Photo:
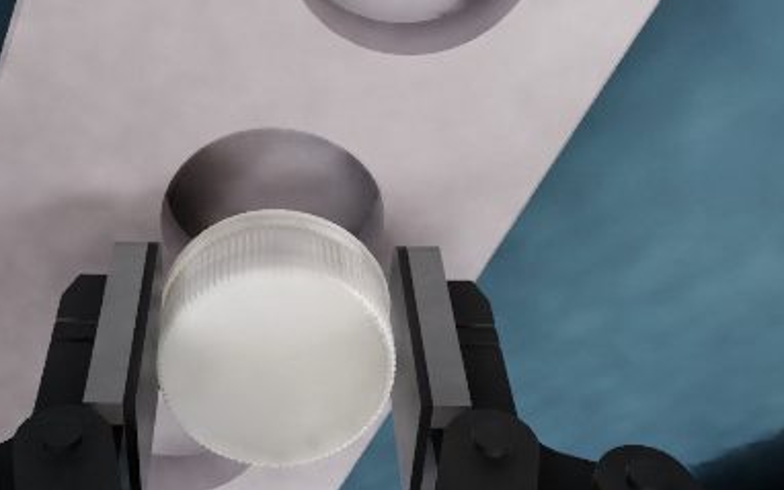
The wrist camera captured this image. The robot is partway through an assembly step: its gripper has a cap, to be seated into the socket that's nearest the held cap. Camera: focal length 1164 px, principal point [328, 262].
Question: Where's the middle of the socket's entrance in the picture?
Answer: [273, 223]
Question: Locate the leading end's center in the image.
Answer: [275, 313]
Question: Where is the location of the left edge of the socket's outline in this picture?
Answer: [160, 223]
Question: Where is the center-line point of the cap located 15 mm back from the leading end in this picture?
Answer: [276, 363]
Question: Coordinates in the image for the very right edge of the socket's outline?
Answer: [384, 222]
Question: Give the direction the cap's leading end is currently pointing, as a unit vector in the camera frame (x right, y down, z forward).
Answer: [-0.05, -0.46, 0.89]
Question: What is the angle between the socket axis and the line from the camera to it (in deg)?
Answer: 37°
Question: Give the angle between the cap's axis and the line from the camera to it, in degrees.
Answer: 30°
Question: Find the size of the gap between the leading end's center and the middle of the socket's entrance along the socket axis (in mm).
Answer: 16.5 mm
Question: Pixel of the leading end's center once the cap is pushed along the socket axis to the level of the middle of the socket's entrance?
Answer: [275, 249]
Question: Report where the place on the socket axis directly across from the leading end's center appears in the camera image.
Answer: [273, 285]
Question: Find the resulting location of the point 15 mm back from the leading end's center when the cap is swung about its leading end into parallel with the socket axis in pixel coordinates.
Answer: [276, 378]
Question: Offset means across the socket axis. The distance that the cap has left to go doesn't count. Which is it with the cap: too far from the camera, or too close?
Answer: Too far from the camera, 5.7 mm.
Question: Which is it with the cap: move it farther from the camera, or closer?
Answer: Move it closer to the camera, 5.7 mm.
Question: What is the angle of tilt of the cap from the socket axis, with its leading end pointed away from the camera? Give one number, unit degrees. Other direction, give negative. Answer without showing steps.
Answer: 11
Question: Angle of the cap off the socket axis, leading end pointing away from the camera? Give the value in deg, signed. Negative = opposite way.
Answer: 11
